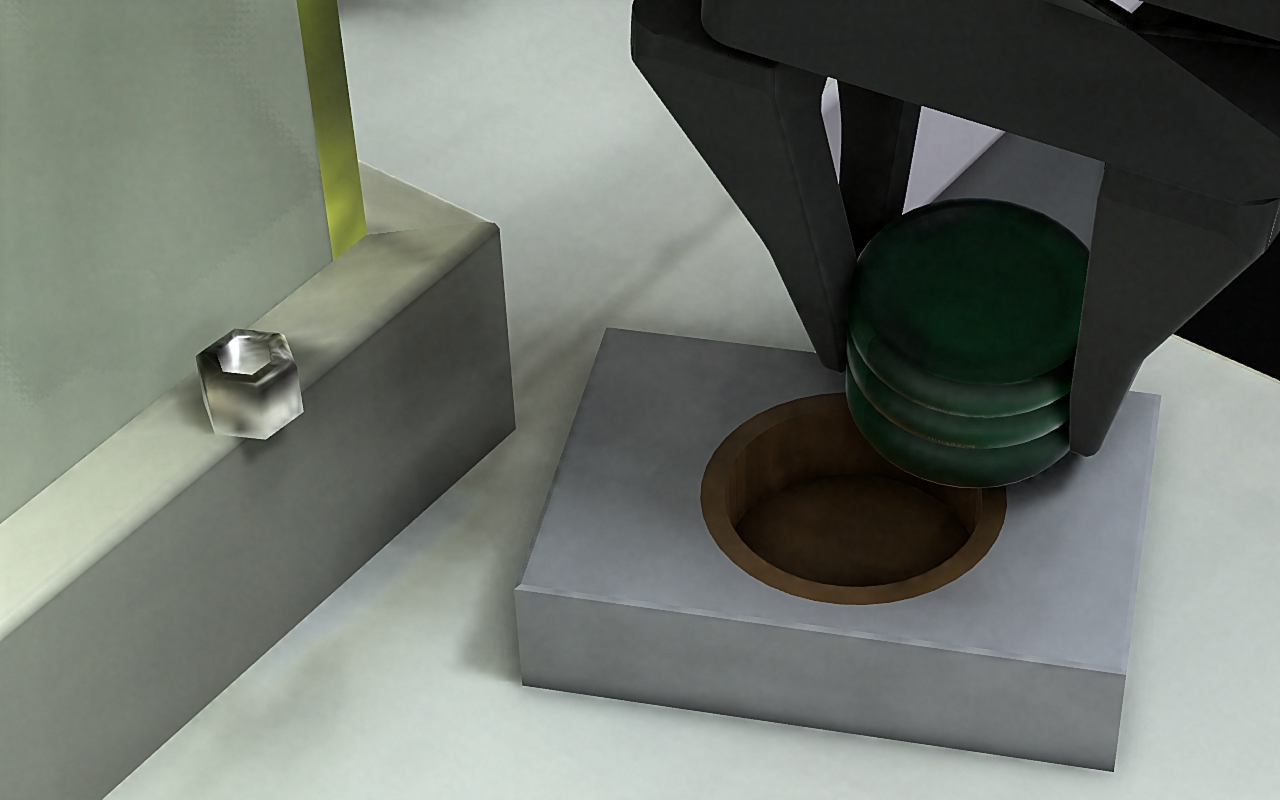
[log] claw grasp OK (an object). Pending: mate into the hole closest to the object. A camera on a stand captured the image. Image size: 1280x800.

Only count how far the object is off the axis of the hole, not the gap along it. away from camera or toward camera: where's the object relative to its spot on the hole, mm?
away from camera, 14.6 mm
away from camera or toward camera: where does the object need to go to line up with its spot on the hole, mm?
toward camera, 14.6 mm
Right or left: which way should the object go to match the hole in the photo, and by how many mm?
Left, 15.3 mm
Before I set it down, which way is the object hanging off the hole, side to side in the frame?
Right
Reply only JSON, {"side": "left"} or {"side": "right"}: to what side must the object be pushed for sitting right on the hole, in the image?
{"side": "left"}
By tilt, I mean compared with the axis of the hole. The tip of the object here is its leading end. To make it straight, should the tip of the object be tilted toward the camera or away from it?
The tip should be tilted 10° toward the camera.
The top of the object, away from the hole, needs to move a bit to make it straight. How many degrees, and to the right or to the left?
2° to the left
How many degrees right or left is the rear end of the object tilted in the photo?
2° right.
